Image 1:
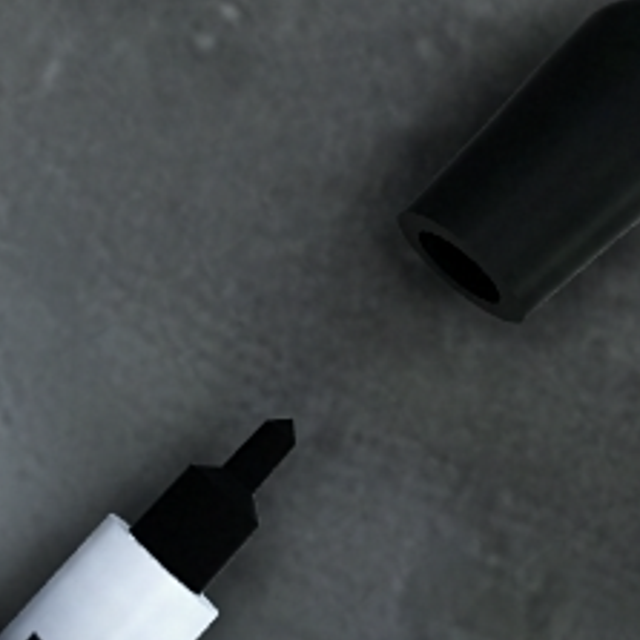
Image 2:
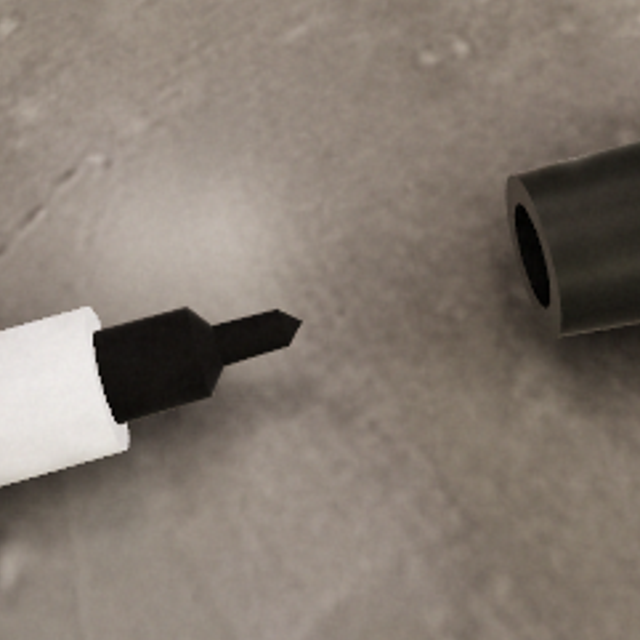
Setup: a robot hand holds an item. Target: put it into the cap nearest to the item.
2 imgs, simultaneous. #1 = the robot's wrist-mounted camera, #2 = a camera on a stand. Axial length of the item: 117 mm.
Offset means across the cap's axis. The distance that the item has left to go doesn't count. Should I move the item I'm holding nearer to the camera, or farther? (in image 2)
I should move it nearer.
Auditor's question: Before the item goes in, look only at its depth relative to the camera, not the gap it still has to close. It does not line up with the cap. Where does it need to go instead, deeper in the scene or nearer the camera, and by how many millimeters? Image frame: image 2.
Nearer the camera, 1.7 mm
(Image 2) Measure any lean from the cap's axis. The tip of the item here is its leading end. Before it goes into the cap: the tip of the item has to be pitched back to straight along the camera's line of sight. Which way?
Toward the lens
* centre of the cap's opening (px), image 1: [458, 266]
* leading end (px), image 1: [293, 418]
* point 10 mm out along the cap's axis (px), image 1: [389, 331]
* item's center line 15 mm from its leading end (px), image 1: [200, 521]
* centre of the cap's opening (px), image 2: [532, 255]
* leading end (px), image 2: [302, 321]
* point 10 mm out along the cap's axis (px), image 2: [431, 277]
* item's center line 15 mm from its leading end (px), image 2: [162, 361]
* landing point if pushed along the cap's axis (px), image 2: [532, 271]
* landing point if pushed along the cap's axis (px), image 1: [452, 268]
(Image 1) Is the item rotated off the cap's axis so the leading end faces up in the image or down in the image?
up
